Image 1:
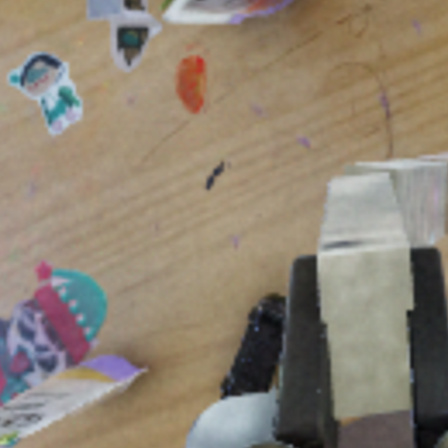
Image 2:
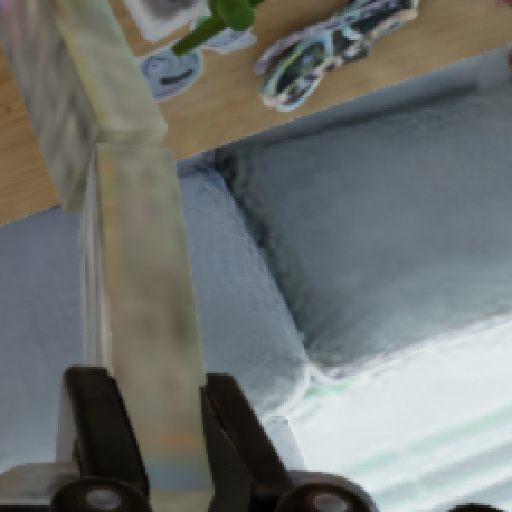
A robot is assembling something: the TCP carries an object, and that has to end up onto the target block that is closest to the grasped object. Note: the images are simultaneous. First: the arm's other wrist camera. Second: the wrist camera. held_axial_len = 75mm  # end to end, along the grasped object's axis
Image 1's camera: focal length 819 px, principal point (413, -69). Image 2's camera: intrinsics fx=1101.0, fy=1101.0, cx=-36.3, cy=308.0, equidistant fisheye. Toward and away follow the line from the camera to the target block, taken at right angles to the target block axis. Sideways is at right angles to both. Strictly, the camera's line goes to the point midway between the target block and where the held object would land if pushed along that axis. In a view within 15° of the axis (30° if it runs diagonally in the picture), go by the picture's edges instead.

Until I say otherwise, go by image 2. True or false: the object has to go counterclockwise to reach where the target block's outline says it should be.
False.
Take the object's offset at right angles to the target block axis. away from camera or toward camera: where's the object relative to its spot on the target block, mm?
toward camera, 2.0 mm
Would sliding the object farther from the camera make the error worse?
No
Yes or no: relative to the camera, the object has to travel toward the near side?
No
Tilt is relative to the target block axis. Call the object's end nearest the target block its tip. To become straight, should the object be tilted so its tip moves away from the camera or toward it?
It should be tilted so its tip moves toward the camera.
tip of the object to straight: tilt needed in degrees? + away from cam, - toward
-15°
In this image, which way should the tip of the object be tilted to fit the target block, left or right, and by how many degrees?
Left, 11 degrees
